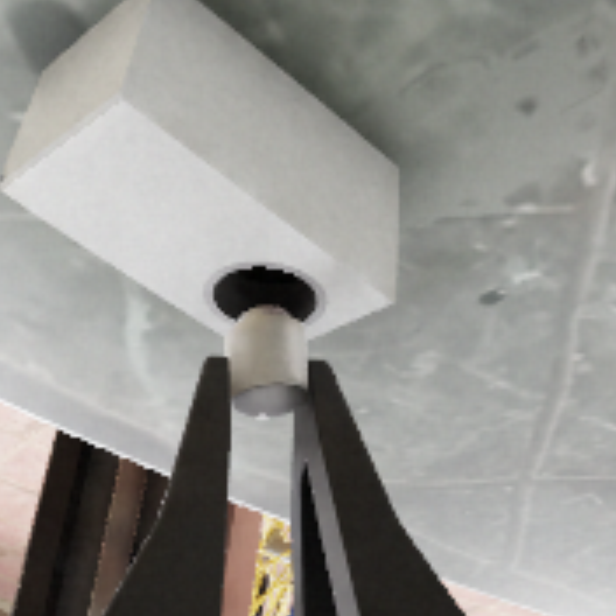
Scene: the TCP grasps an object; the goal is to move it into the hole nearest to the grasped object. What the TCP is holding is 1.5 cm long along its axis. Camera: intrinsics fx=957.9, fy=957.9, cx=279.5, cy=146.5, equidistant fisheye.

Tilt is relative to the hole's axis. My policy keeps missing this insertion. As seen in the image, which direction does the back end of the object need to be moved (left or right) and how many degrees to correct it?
Left, 11 degrees
